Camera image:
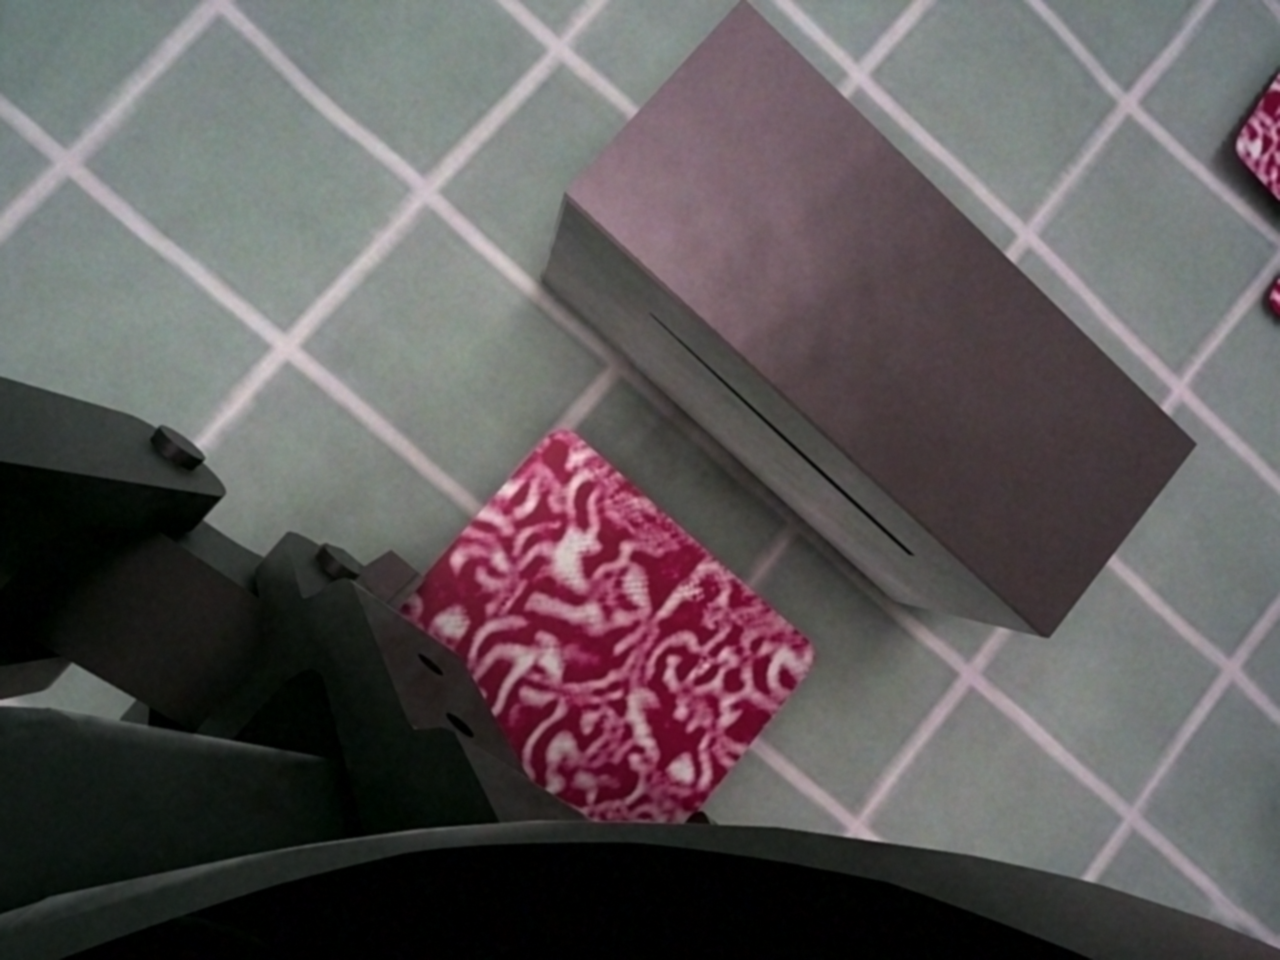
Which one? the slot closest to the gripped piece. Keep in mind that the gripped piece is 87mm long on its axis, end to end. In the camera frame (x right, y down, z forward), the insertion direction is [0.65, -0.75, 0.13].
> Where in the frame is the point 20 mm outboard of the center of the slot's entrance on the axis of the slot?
[703, 532]

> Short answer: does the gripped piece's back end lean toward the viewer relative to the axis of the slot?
yes

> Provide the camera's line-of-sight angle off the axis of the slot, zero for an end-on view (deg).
75

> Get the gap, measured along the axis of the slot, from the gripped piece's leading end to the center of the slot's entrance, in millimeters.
21.5

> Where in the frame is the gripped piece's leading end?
[694, 539]

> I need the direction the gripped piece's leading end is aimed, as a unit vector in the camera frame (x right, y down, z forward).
[0.64, -0.75, 0.16]

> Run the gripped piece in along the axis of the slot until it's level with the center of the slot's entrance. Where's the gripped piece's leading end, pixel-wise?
[779, 438]

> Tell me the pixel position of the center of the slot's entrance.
[783, 437]

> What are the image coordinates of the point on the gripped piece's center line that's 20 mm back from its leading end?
[613, 637]

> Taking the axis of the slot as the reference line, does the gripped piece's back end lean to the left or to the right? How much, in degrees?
0°

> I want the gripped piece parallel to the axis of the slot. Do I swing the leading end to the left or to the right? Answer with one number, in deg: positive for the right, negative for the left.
0

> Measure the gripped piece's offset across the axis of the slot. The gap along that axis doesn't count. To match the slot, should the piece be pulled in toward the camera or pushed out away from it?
Pulled in

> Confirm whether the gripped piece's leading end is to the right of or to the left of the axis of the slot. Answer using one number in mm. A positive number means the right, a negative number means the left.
-0.4

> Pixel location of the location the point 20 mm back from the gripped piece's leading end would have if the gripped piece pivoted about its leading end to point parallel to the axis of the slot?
[612, 636]
